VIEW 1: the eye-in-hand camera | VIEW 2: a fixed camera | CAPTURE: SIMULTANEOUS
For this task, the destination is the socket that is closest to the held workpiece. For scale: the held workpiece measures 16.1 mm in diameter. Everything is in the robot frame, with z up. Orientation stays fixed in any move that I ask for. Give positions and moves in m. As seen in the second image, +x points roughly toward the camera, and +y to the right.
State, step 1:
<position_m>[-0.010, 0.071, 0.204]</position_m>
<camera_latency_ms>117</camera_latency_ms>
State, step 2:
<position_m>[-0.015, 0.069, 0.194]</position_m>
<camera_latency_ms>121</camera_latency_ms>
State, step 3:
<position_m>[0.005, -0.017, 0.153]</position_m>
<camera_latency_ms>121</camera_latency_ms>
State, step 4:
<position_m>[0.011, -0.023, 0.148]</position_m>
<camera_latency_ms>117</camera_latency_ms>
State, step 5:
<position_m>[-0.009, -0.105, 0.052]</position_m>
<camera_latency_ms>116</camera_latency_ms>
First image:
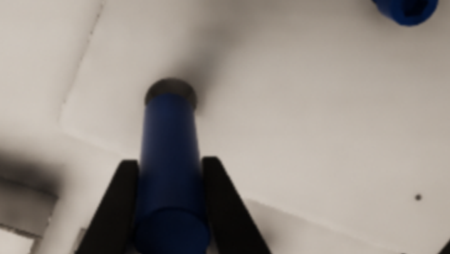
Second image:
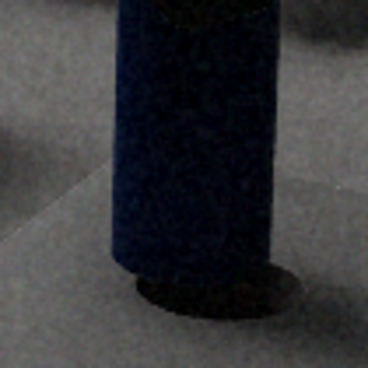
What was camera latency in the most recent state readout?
116 ms
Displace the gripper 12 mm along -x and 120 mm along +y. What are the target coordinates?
[-0.021, 0.015, 0.052]
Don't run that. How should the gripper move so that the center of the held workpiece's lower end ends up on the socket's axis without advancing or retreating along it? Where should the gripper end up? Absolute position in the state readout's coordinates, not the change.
[-0.008, -0.102, 0.052]
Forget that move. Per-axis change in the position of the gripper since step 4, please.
[-0.020, -0.082, -0.096]
